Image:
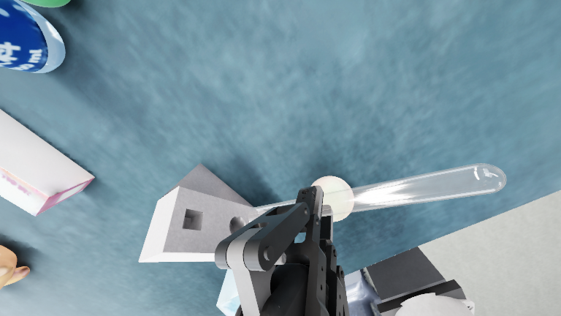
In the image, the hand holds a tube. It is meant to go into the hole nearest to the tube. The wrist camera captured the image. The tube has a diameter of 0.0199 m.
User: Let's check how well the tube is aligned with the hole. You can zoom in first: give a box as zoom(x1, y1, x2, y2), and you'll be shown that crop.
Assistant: zoom(180, 170, 280, 270)
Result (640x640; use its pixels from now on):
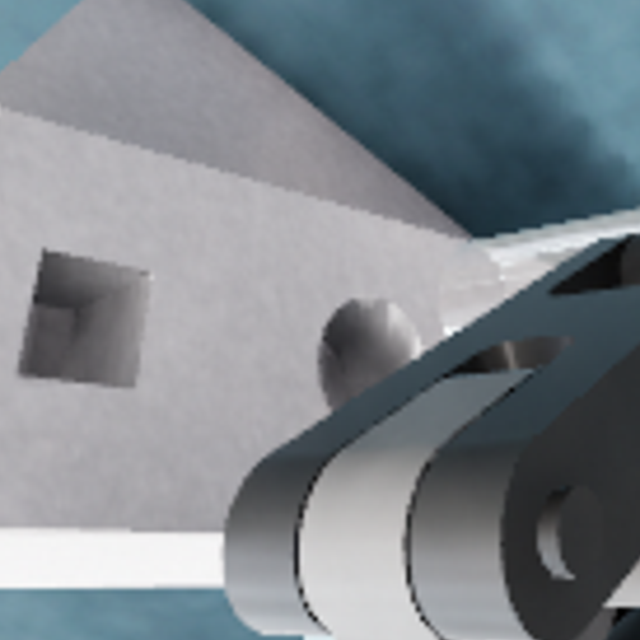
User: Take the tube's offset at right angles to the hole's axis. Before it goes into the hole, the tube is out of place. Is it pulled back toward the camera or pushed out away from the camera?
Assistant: Pushed out
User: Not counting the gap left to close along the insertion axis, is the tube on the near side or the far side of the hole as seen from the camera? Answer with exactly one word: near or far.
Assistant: far
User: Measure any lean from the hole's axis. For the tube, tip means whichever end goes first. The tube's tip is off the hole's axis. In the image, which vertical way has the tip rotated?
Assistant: Up
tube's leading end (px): [473, 300]
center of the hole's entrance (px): [374, 366]
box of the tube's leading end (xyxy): [436, 242, 507, 359]
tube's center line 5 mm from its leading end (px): [495, 296]
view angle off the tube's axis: 51.5 deg
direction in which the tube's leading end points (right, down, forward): [-0.86, 0.28, 0.43]
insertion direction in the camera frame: [-0.78, 0.43, 0.44]
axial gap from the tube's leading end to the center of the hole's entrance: 14.1 mm
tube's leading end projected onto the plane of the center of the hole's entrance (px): [418, 321]
